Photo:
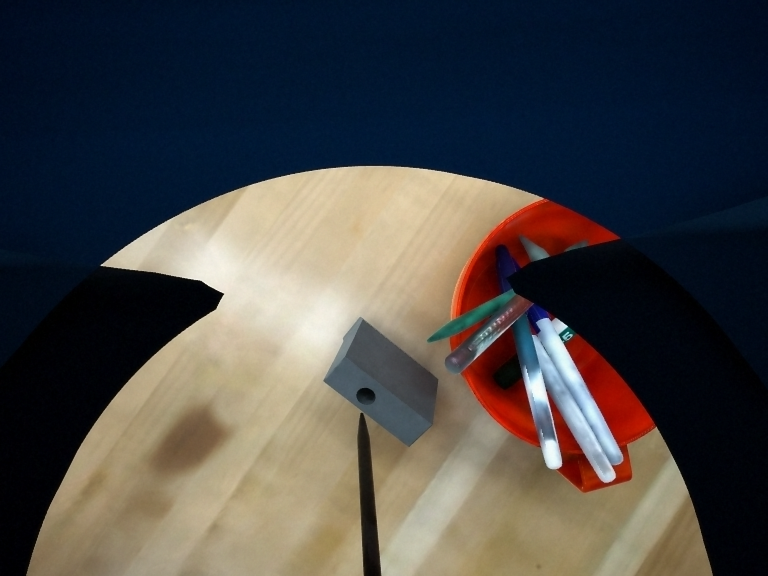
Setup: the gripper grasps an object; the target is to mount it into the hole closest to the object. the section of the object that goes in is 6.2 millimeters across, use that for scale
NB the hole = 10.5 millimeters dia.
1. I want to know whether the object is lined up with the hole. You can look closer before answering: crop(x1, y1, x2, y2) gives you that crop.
crop(320, 360, 420, 460)
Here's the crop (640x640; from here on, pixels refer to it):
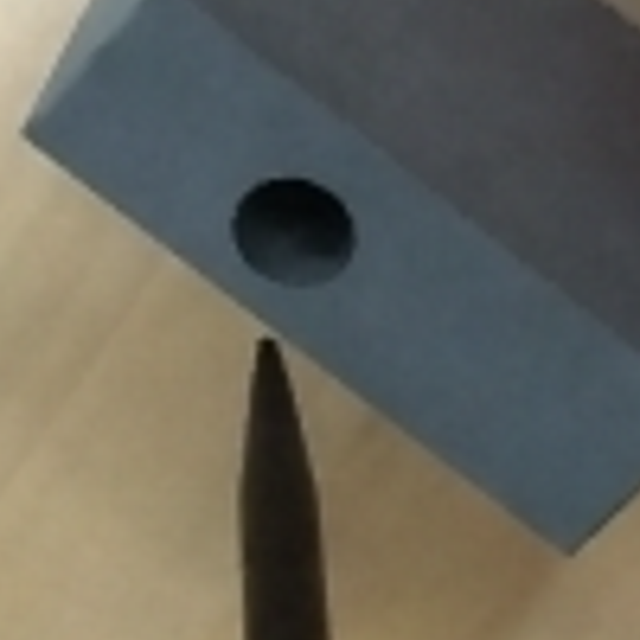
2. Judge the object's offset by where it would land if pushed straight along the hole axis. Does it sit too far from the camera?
Yes.
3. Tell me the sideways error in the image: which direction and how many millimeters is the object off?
Right, 1 mm
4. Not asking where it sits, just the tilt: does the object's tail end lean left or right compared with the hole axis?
right
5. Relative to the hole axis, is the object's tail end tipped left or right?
right
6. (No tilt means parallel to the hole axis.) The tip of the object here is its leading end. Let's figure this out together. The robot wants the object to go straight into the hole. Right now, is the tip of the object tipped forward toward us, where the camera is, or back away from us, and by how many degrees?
Back away from us, 4 degrees.
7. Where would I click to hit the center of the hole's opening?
(294, 233)
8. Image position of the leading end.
(267, 344)
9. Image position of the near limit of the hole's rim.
(311, 181)
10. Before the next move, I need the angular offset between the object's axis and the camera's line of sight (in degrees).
33°
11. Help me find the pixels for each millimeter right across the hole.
12.0
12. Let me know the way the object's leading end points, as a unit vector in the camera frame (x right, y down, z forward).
[-0.08, -0.35, 0.93]
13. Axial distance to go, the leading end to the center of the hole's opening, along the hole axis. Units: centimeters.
1.2 cm
